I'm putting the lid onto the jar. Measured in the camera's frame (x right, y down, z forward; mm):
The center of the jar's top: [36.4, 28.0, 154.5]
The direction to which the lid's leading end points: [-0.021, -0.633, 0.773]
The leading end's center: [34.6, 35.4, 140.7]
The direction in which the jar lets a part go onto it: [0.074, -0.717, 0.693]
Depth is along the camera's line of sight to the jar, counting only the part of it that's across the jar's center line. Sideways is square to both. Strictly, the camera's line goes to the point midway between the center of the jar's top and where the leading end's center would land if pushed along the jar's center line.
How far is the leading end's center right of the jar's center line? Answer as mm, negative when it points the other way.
+0.5
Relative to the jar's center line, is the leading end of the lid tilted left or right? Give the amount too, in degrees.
Left, 7 deg
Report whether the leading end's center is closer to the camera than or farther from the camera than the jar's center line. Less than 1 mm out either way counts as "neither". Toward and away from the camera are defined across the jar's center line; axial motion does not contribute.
Closer
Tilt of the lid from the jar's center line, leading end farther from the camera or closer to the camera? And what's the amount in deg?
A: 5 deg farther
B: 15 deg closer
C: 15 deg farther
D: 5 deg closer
A
